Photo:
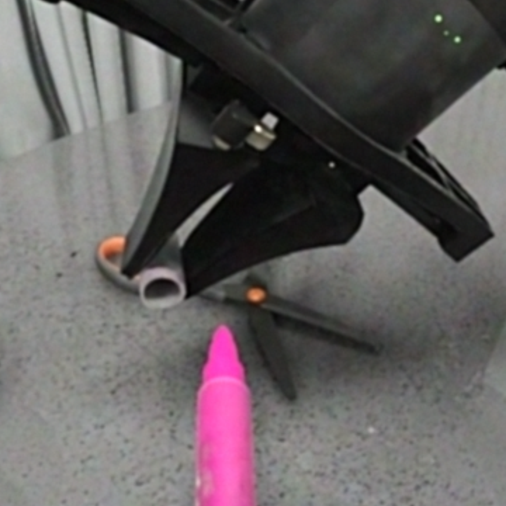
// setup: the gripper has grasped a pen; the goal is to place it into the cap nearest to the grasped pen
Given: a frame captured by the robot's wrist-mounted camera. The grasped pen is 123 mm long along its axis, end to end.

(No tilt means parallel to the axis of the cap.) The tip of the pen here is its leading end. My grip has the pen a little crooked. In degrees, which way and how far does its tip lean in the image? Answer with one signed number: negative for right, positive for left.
-7.1°
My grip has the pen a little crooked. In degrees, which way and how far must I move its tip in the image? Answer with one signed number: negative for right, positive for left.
7.1°
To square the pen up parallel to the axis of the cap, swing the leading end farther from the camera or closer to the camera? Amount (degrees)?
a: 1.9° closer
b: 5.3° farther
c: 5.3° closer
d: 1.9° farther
b
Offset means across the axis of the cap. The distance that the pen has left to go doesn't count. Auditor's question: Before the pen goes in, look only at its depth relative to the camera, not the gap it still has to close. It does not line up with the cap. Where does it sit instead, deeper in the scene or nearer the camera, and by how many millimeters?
Deeper in the scene, 5.8 mm
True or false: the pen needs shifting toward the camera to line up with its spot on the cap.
True
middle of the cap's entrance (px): (162, 292)
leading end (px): (222, 328)
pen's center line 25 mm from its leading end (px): (223, 392)
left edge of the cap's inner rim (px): (143, 295)
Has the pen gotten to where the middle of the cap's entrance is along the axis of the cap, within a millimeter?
no
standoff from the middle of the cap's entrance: 1.50 cm
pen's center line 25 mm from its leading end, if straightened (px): (234, 386)
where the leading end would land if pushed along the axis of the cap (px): (216, 298)
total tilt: 8.8°
